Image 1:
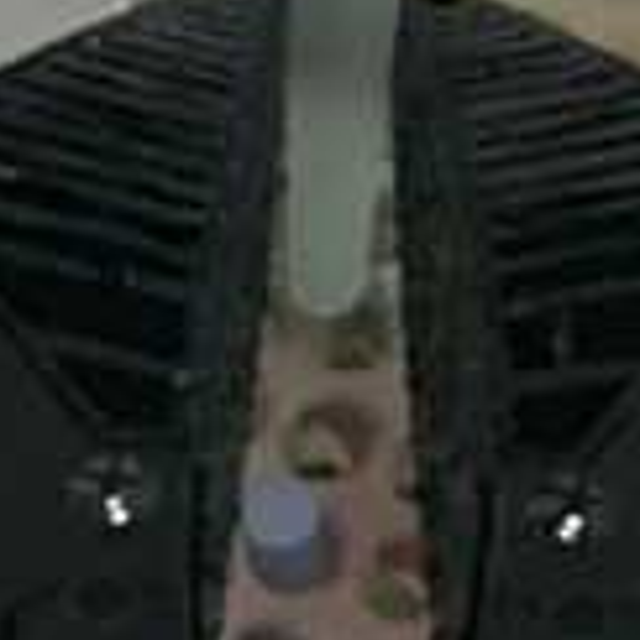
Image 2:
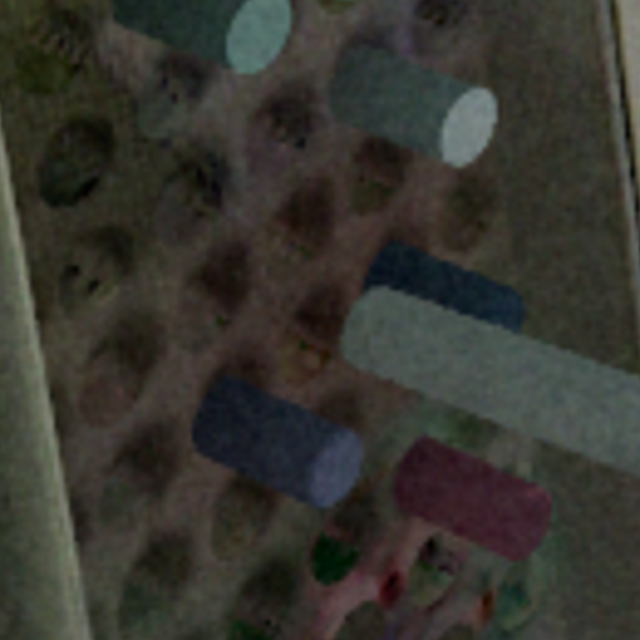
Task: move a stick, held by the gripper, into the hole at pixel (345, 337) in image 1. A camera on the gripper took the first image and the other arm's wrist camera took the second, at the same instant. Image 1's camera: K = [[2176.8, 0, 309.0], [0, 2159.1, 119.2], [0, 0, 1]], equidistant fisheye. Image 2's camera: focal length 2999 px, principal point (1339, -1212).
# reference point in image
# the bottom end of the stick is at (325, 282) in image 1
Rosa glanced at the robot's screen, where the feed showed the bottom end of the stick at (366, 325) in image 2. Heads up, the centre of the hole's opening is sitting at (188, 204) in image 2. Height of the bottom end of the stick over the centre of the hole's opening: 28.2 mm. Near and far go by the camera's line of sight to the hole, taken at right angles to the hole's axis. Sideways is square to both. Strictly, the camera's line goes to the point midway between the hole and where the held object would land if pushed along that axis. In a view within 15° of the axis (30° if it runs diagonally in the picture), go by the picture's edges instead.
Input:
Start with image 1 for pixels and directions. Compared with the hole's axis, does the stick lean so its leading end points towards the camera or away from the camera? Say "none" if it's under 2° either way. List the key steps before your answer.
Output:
Leading end at (325, 282)
50 mm back along its center line: (341, 51)
If it were straight, that would be at (321, 53)
The difference has a component of 2.2 px away from the camera
At about 10.78 px/mm, that's 2.2 / 10.78 = 0.2 mm
Its tail end leans asin(0.2 / 50) = 0° that way
Answer: none
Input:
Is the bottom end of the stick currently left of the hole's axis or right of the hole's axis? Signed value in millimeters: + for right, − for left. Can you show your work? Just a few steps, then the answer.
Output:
Leading end at (325, 282), hole at (345, 337)
Gap along the axis ≈ 28.2 mm
Pushed straight in, it lands at (327, 374)
Its miss has a component of 18.2 px left
Scale that way ≈ 8.75 px/mm
Offset = 18.2 / 8.75 = 2.1 mm
Answer: -2.1
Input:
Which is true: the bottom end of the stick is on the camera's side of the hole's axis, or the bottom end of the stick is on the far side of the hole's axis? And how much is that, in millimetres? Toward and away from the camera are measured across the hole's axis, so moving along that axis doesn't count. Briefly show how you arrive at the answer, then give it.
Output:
Image 1: leading end at (325, 282), hole at (345, 337)
Image 2: leading end at (366, 325), hole at (188, 204)
Let g be the gap along the axis, d the offset away from image 1's camera, and s the offset to the right in image 1
s ≈ -2.1 mm
In image 1 it looks 5.6 mm out along the axis: 0.35 g + 0.94 d + 0.01 s = 5.6
In image 2 it looks 22.6 mm out along the axis: 0.72 g - 0.62 d + 0.31 s = 22.6
Solving: g = 28.4 mm, d = -4.6 mm
Answer: camera's side, 4.6 mm
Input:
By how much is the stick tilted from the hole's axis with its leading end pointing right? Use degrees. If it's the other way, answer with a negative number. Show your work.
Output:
Leading end at (325, 282)
50 mm back along its center line: (341, 51)
If it were straight, that would be at (321, 53)
The difference has a component of 19.9 px right
At about 12.32 px/mm, that's 19.9 / 12.32 = 1.6 mm
Its tail end leans asin(1.6 / 50) = 2° that way, so its leading end points left
Answer: -2
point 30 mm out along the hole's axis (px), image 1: (345, 234)
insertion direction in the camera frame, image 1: [0.01, 0.44, 0.90]
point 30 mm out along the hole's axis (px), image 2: (379, 284)
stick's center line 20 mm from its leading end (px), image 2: (506, 377)
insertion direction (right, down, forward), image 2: [-0.87, -0.05, 0.50]
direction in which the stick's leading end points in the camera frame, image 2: [-0.88, -0.03, 0.47]
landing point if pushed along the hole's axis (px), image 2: (188, 248)
